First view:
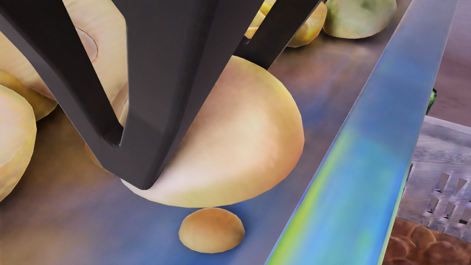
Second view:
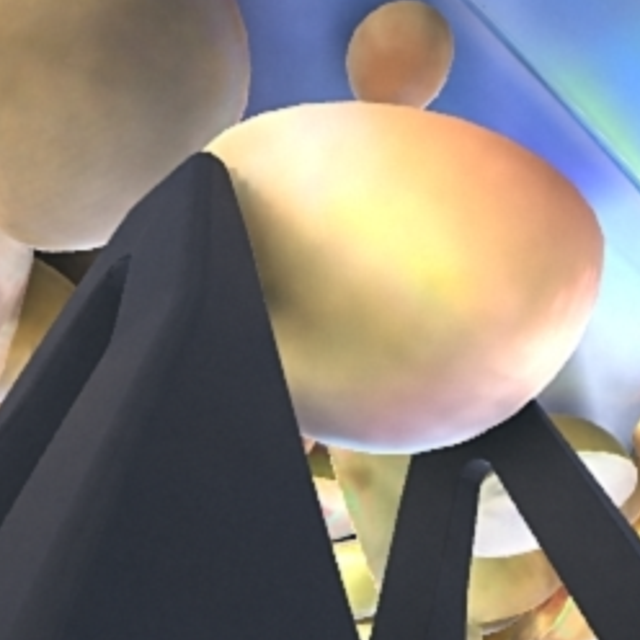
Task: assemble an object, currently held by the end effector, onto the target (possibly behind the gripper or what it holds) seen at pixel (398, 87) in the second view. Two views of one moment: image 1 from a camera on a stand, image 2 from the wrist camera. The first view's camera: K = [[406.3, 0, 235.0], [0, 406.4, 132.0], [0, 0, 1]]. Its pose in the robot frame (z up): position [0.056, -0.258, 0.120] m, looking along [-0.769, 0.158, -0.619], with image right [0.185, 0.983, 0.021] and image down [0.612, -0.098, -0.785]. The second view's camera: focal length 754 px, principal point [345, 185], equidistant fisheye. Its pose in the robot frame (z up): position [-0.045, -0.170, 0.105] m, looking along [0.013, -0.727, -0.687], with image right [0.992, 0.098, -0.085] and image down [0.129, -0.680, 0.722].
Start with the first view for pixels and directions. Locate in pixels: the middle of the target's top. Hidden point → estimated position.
[211, 216]
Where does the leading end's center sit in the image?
[209, 141]
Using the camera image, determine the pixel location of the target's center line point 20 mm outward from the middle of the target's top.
[211, 175]
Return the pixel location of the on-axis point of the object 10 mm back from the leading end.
[205, 113]
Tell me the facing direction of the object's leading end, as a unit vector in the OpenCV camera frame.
[0.10, 0.81, 0.57]
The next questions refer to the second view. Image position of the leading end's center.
[387, 252]
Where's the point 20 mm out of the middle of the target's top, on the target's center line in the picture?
[393, 175]
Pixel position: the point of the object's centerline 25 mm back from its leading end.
[356, 432]
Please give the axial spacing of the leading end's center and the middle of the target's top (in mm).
34.1 mm
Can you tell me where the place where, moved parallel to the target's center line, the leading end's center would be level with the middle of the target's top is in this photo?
[396, 87]
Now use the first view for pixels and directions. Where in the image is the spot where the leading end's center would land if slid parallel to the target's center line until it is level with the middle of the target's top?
[211, 216]
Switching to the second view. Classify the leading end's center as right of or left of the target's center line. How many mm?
Left, 0.2 mm
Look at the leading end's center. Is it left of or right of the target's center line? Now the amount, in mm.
Left, 0.2 mm
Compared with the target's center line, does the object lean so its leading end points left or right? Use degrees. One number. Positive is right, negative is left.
+5
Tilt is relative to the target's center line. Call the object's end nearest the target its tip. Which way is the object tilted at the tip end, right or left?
Right
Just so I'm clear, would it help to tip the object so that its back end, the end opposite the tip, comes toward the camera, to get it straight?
Yes
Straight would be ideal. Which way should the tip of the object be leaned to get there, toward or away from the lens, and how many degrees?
Away from the lens, 6°
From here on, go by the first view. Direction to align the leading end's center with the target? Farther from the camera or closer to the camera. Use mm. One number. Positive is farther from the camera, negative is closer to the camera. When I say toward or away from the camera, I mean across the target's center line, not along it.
-0.2
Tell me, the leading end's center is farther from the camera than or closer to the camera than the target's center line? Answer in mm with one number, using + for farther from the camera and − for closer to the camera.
+0.2
